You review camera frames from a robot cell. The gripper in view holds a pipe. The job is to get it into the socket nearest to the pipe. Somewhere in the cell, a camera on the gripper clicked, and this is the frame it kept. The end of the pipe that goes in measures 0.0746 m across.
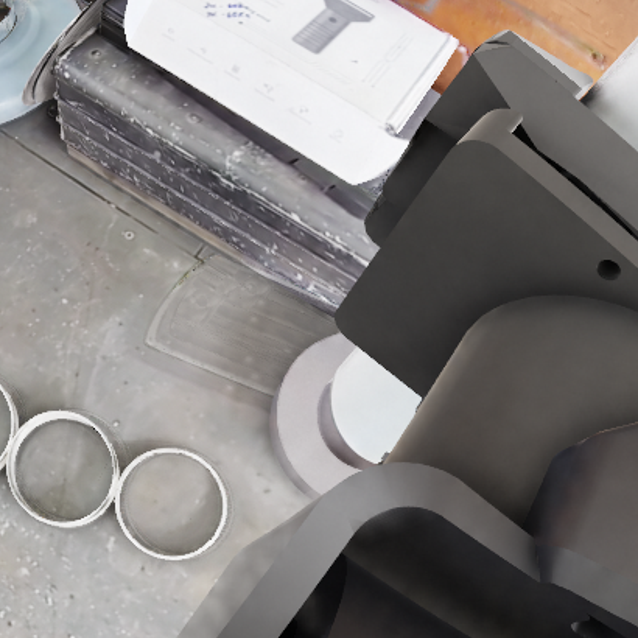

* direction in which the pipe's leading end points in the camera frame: [-0.43, 0.45, 0.79]
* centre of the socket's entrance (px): (368, 417)
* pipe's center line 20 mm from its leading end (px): (399, 396)
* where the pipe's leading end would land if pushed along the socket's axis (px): (356, 427)
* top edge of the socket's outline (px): (370, 367)
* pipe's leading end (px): (387, 405)
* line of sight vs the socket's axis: 23 deg

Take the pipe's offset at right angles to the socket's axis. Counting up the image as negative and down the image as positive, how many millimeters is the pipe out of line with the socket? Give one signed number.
+8.0 mm

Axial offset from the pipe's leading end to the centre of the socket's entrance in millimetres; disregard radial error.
Can't tell exactly at this size: about 40 to 84 mm. A closer look would help.
